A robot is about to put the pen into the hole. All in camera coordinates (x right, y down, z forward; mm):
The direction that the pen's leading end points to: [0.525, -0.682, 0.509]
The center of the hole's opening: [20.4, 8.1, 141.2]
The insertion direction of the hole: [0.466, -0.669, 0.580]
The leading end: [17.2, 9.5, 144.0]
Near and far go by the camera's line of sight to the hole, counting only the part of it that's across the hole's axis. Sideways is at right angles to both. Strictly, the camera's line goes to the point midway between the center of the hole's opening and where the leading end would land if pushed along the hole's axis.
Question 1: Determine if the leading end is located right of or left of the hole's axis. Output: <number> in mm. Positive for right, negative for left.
-2
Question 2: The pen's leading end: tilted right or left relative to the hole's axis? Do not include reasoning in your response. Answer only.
Right
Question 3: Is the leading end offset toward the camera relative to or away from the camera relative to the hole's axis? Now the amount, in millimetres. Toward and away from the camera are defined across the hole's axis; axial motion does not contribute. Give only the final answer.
Away, 4 mm
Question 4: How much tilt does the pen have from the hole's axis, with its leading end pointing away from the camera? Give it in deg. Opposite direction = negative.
-4.3
